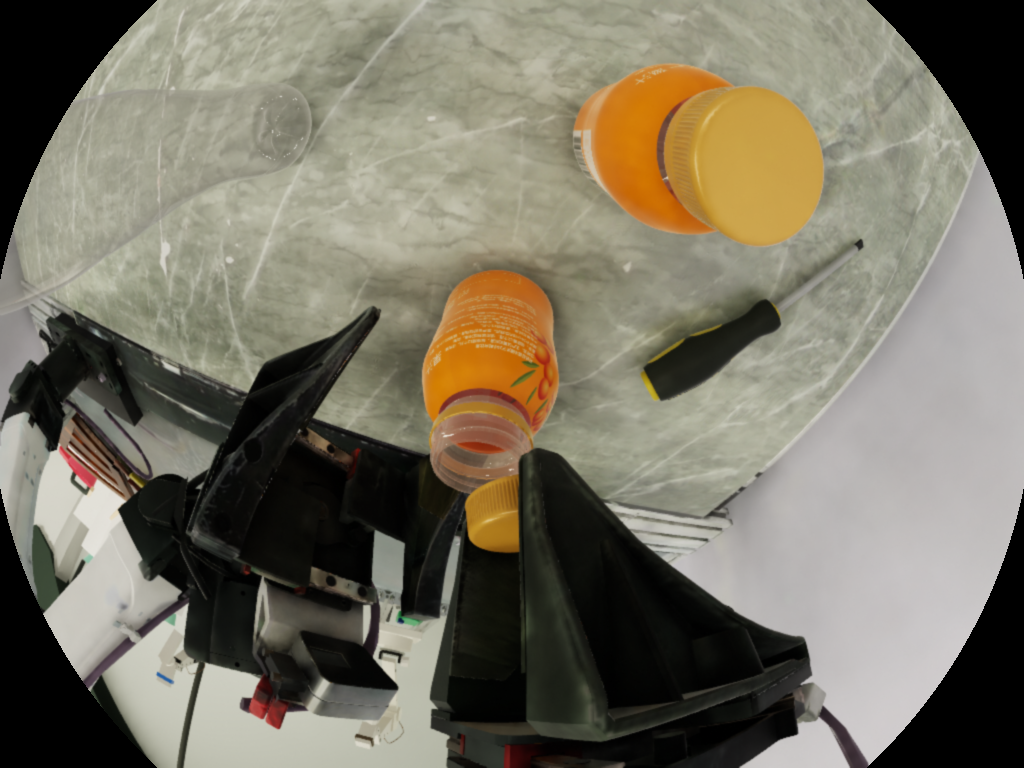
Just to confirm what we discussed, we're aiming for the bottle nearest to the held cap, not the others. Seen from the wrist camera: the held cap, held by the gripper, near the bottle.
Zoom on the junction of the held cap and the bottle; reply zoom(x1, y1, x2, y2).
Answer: zoom(370, 320, 680, 630)
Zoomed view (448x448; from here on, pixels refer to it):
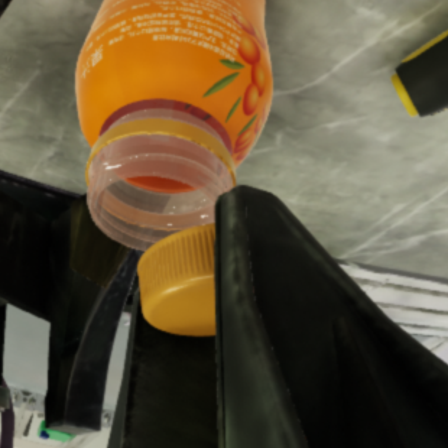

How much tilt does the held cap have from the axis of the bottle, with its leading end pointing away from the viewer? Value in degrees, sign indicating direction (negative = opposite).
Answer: -4.5

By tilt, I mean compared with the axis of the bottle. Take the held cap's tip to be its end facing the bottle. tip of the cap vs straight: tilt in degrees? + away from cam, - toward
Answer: -4.5°

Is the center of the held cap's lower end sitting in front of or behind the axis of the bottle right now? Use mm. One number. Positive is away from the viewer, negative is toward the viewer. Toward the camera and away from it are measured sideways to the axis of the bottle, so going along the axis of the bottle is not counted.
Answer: 4.4

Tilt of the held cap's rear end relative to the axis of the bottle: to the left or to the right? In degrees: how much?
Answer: Right, 10.2°

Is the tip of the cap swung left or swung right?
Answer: It's swung left.

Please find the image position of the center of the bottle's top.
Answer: [155, 217]

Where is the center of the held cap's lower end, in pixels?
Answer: [219, 262]

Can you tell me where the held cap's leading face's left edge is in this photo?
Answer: [137, 268]

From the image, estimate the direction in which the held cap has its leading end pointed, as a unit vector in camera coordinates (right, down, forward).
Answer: [-0.13, -0.70, 0.70]

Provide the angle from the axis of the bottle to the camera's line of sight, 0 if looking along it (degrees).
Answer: 53.8°

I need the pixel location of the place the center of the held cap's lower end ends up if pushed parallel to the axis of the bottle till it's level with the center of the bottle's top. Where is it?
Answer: [219, 232]
